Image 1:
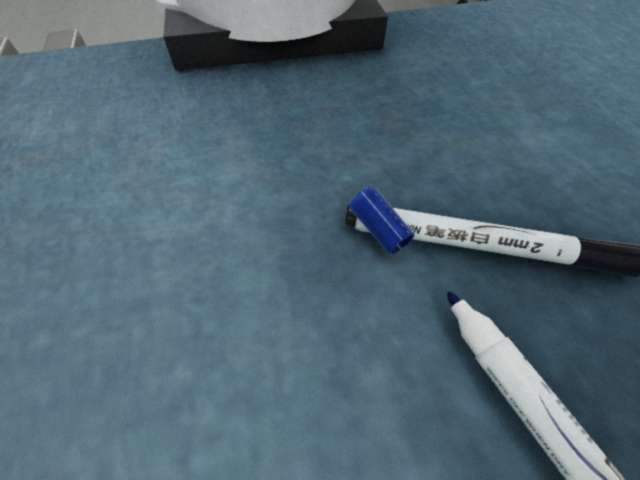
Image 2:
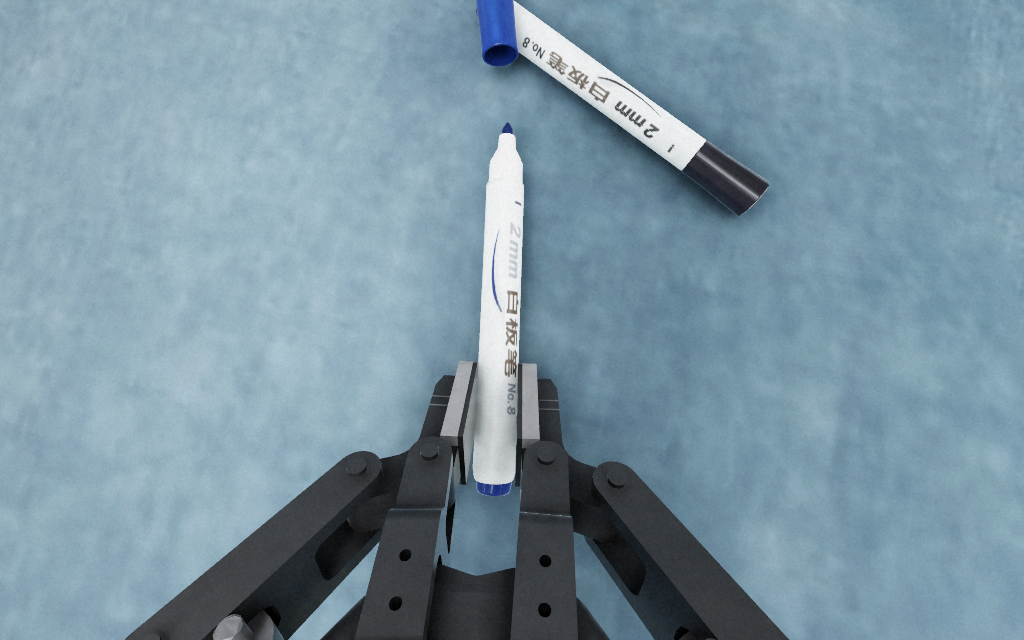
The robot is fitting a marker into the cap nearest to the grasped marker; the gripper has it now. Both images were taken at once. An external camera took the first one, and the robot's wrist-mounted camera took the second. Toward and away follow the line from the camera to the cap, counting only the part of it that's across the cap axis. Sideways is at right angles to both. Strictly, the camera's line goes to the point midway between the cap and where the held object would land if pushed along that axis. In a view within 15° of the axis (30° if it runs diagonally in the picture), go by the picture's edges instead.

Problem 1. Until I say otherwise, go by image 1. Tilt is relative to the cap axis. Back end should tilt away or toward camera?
away

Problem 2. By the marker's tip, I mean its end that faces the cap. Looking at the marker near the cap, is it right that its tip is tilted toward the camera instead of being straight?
No

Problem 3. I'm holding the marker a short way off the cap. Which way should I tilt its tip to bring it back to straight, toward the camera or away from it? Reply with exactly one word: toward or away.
toward

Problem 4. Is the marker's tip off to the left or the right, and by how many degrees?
The right, 3°

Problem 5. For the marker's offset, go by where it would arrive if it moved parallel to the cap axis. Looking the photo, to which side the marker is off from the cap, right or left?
Right

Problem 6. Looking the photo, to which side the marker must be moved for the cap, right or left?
Left

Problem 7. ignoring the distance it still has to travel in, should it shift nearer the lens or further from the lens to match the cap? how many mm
further from the lens, 2.7 mm

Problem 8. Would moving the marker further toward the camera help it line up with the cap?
No

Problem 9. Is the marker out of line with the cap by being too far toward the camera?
Yes
